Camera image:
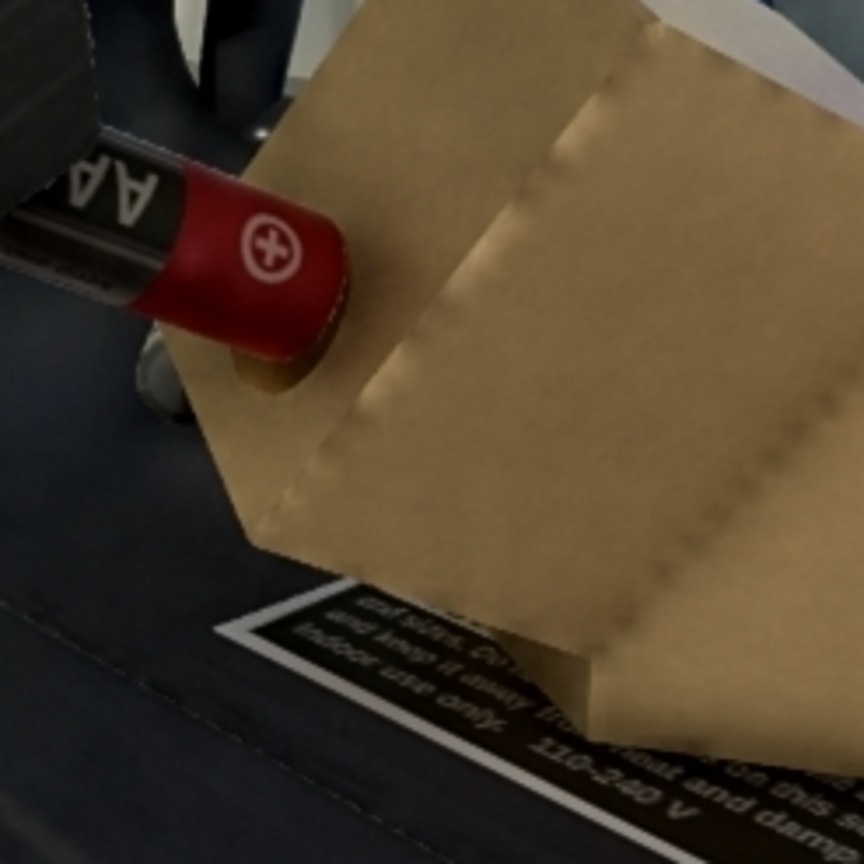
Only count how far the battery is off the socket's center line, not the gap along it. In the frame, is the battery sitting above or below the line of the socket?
Above
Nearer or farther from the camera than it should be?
nearer
